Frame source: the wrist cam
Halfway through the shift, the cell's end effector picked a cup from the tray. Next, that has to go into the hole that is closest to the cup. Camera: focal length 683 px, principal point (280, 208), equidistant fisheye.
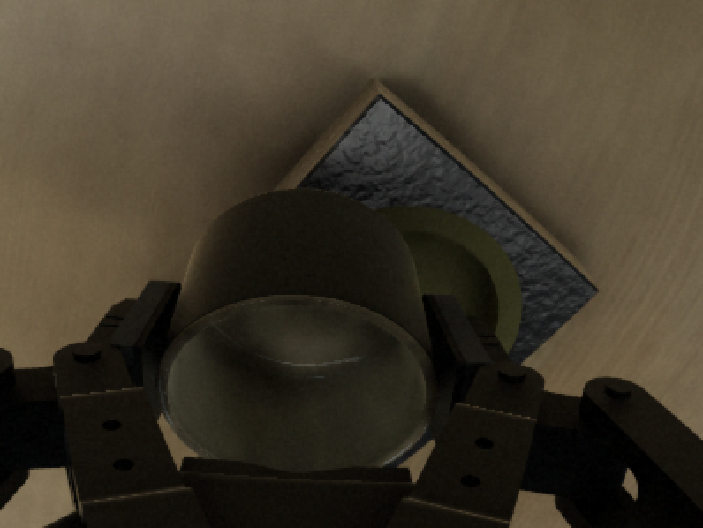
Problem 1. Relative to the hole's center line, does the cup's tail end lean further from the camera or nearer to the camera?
Further
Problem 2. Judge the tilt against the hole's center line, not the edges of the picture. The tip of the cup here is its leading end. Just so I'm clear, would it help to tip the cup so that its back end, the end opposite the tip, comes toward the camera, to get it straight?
Yes
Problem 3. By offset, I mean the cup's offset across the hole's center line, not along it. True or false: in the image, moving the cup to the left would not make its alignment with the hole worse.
False
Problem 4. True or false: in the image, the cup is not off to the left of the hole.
False
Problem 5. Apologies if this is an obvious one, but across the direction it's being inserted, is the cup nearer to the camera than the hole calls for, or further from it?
nearer
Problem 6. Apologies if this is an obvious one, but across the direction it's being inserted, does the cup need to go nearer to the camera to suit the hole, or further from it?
further
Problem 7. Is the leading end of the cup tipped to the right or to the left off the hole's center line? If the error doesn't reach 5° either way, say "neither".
neither
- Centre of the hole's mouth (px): (399, 322)
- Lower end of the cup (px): (301, 285)
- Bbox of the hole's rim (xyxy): [297, 230, 498, 401]
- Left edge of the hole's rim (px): (298, 331)
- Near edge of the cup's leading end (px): (286, 186)
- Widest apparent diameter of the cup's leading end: 227 px
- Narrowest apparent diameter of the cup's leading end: 178 px
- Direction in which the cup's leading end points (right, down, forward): [0.05, -0.53, 0.85]
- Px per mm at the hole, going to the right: 3.5
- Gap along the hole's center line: 20 mm
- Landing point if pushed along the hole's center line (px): (303, 248)
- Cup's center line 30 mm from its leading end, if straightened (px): (298, 356)
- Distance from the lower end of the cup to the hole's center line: 36 mm
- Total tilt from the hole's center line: 9°
